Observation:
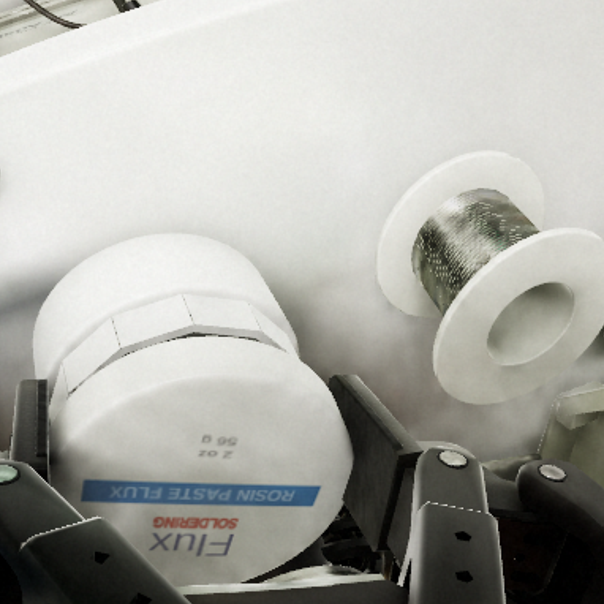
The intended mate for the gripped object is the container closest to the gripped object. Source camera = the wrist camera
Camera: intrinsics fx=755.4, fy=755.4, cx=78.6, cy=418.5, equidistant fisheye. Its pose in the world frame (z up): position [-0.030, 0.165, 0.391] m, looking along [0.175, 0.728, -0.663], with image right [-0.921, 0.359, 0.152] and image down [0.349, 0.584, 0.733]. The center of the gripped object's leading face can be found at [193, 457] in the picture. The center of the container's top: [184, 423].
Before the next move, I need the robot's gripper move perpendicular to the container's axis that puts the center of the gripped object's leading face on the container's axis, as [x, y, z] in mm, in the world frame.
[-0.3, 0.1, 0.0]
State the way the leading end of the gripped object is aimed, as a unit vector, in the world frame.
[-0.06, 0.16, -0.99]
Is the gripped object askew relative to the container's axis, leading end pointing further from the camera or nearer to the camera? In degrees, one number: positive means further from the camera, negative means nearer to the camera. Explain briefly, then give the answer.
Leading end at [193, 457]
10 mm back along its center line: [201, 491]
If it were straight, that would be at [205, 494]
The difference has a component of 4.1 px nearer to the camera
At about 2.73 px/mm, that's 4.1 / 2.73 = 1.5 mm
Its back end leans asin(1.5 / 10) = 9° that way, so its leading end points further from the camera
=> 9
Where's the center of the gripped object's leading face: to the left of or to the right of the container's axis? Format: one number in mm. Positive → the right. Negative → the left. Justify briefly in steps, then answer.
Leading end at [193, 457], container at [184, 423]
Gap along the axis ≈ 9.5 mm
Pushed straight on, it lands at [183, 424]
Its miss has a component of 1.2 px to the left
Scale that way ≈ 4.55 px/mm
Offset = 1.2 / 4.55 = 0.3 mm
=> -0.3
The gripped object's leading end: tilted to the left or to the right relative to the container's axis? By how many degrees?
Right, 4°
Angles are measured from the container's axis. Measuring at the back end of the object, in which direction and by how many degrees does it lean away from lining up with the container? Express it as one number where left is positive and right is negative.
+4°
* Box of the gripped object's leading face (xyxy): [42, 333, 338, 552]
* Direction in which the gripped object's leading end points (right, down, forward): [-0.04, -0.65, 0.76]
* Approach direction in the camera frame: [-0.15, -0.73, 0.66]
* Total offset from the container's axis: 0.3 mm
